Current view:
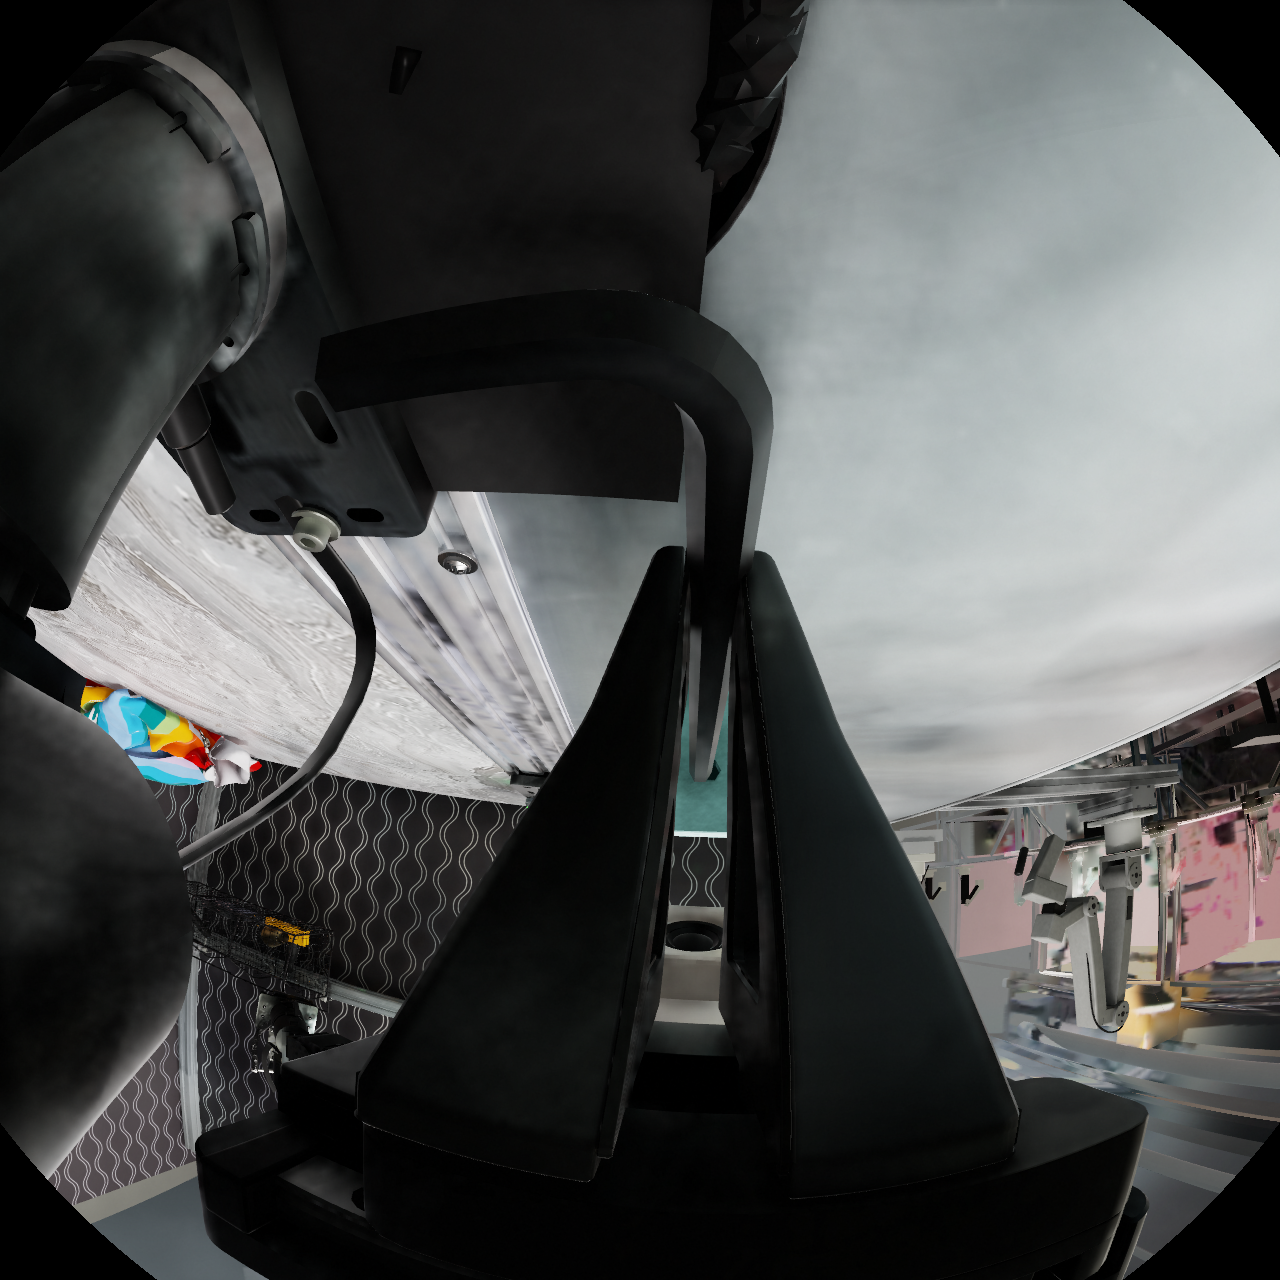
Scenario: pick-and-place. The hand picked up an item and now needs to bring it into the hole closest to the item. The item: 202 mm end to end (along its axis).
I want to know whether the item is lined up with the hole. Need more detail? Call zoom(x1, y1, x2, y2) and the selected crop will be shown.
zoom(660, 720, 760, 820)
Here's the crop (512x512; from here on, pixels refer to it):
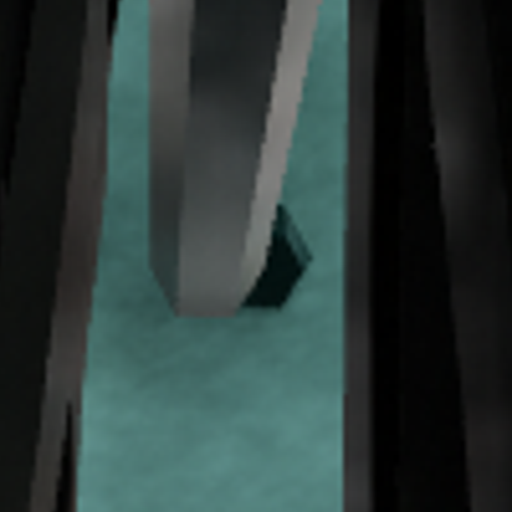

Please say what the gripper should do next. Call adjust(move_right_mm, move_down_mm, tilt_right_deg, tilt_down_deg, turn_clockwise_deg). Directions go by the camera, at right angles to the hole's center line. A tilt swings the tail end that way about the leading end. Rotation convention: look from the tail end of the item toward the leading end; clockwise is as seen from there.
adjust(3.7, -1.1, -3, -1, 0)
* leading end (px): (206,269)
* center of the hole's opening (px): (252,256)
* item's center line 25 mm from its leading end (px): (212,206)
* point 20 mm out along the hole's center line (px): (245,203)
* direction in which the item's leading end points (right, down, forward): [0.09, 0.41, 0.91]

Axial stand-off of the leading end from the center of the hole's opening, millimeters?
Unclear when looking along the axis: probably 0 to 22 mm. A side view would help.
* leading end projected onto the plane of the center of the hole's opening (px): (206,272)
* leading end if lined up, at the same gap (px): (251,253)
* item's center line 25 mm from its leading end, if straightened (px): (191,202)
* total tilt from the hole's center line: 3 degrees
